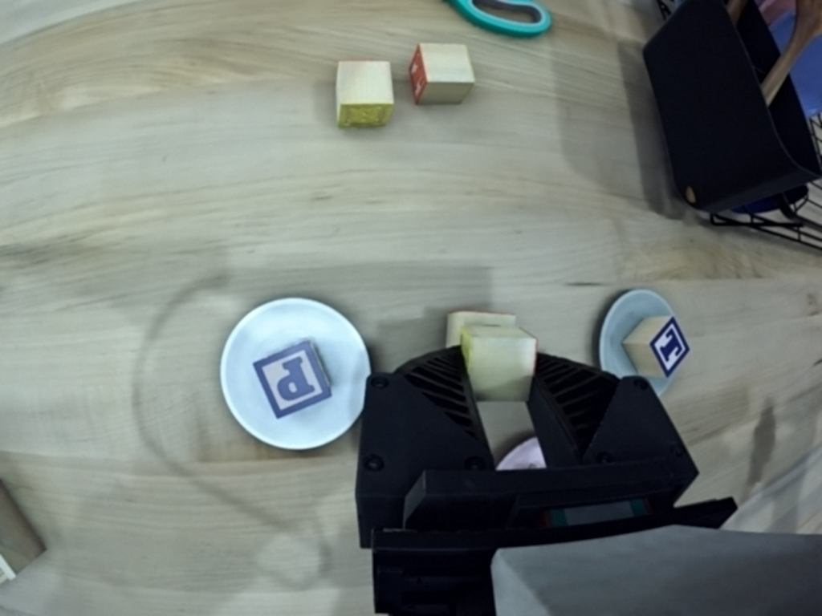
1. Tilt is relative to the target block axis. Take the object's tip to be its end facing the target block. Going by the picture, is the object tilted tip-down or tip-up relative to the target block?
tip-up

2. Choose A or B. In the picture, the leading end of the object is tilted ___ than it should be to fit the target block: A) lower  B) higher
B

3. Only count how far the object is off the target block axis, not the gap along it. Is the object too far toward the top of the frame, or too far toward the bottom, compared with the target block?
Too far toward the bottom

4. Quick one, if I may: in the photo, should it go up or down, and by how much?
Up, 7 mm

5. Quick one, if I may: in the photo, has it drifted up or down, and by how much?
Down, 7 mm

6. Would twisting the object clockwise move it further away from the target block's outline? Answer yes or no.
No

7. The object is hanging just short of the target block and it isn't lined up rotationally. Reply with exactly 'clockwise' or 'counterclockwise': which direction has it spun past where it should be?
counterclockwise

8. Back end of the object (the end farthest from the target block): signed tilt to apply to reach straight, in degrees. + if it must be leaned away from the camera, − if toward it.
8.8°

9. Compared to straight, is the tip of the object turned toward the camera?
No

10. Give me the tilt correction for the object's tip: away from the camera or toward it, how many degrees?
Toward the camera, 8.8°

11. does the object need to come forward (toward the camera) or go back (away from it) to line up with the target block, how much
back, 2 mm

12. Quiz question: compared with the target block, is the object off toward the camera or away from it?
Toward it
